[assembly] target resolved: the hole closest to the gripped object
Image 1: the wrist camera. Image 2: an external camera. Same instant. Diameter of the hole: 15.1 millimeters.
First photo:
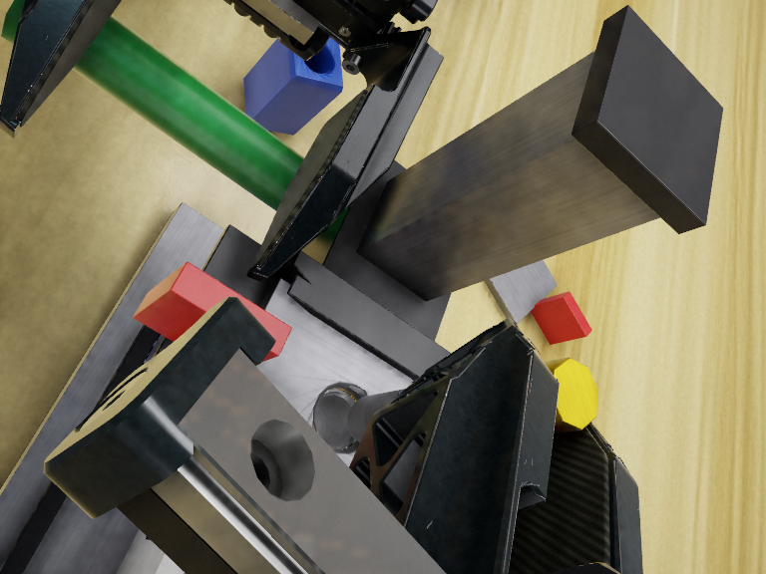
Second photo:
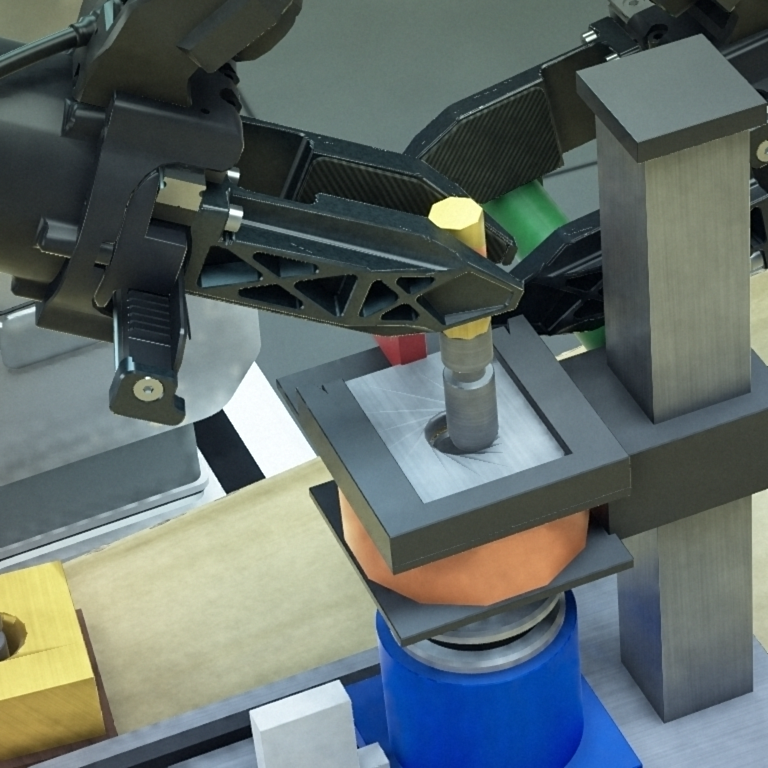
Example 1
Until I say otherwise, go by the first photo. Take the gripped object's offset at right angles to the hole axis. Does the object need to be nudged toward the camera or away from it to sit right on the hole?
Toward it
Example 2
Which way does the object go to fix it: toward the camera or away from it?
Toward the camera, 4.7 mm.
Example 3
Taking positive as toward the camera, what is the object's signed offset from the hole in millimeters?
-4.7 mm
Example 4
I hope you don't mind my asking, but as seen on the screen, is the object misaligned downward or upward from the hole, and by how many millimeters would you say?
Downward, 1.6 mm
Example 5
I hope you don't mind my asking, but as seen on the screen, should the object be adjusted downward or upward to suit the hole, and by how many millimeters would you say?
Upward, 1.6 mm
